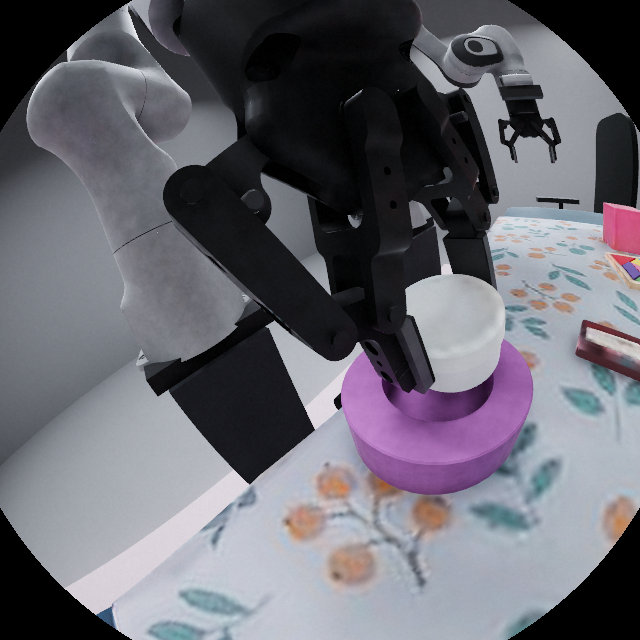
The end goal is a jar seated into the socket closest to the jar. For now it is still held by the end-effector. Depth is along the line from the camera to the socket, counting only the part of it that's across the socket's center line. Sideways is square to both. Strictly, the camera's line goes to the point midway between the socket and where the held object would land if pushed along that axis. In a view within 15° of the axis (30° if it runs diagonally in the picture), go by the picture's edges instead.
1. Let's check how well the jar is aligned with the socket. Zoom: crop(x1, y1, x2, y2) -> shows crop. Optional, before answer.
crop(340, 220, 560, 440)
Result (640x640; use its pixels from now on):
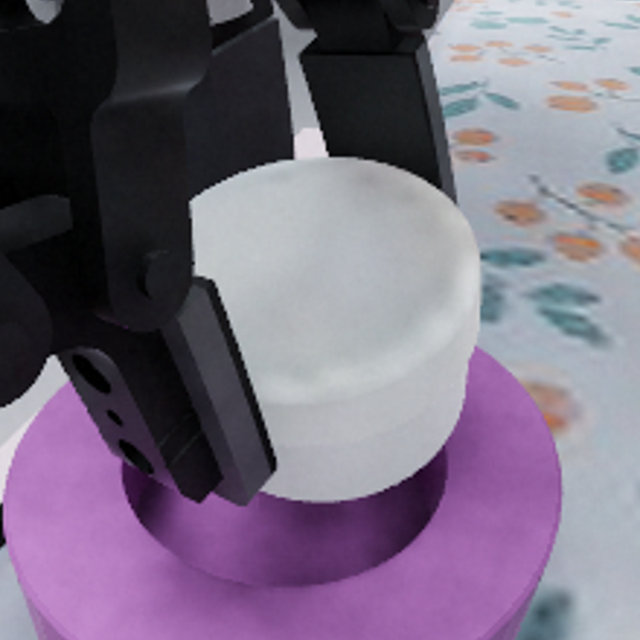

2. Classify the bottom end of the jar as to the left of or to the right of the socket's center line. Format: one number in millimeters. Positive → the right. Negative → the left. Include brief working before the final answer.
Lower end at (324, 382), socket at (283, 449)
Gap along the axis ≈ 6.9 mm
Pushed straight in, it lands at (323, 412)
Its miss has a component of 40.0 px to the right
Scale that way ≈ 5.45 px/mm
Offset = 40.0 / 5.45 = 7.3 mm
=> 7.3

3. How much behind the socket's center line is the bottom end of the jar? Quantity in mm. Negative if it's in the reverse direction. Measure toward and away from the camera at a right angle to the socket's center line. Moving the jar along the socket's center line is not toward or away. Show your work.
Lower end at (324, 382), socket at (283, 449)
Gap along the axis ≈ 6.9 mm
Pushed straight in, it lands at (323, 412)
Its miss has a component of 36.5 px away from the viewer
Scale that way ≈ 3.72 px/mm
Offset = 36.5 / 3.72 = 9.8 mm
=> 9.8

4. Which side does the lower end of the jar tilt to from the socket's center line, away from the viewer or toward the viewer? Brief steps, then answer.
If it were straight, the jar would be seen about 52° from end-on
It's seen about 42° from end-on
Its upper end leans 52 - 42 = 10° toward the viewer, so its lower end points away from the viewer
=> away

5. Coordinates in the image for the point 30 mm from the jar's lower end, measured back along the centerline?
(301, 250)

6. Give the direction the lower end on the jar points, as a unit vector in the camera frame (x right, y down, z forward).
[0.44, 0.74, 0.51]

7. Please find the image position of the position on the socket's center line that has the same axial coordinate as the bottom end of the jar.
(283, 419)
